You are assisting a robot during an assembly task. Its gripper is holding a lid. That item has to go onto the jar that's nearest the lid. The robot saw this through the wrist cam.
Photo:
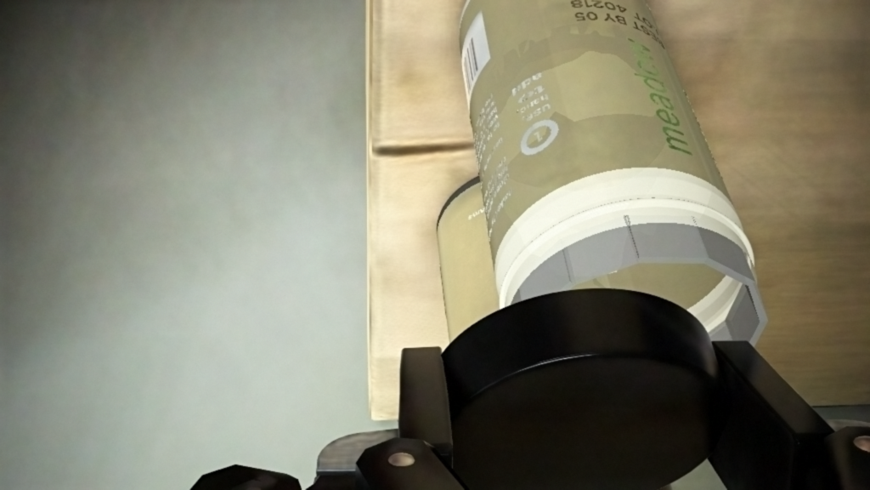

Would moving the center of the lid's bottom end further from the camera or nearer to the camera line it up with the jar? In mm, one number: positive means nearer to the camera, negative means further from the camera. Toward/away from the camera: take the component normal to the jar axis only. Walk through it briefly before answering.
Leading end at (570, 379), jar at (640, 341)
Gap along the axis ≈ 2.4 mm
Pushed straight on, it lands at (567, 368)
Its miss has a component of 9.8 px further from the camera
Scale that way ≈ 3.3 px/mm
Offset = 9.8 / 3.3 = 3.0 mm
=> 3.0

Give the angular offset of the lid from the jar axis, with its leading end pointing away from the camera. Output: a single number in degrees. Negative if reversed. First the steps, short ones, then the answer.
If it were straight, the lid would be seen about 55° from end-on
It's seen about 56° from end-on
Its rear end leans 56 - 55 = 1° further from the camera, so its leading end points nearer to the camera
=> -1

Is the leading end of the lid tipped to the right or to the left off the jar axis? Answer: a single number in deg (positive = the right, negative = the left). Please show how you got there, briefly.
Leading end at (570, 379)
10 mm back along its center line: (580, 427)
If it were straight, that would be at (580, 426)
The difference has a component of 0.4 px to the left
At about 5.86 px/mm, that's 0.4 / 5.86 = 0.1 mm
Its rear end leans asin(0.1 / 10) = 1° that way, so its leading end points to the right
=> 1

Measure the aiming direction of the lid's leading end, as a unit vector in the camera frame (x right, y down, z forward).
[-0.07, -0.72, 0.69]

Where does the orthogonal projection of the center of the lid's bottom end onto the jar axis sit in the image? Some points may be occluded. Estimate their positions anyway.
(643, 352)

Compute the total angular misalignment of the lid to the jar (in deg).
1
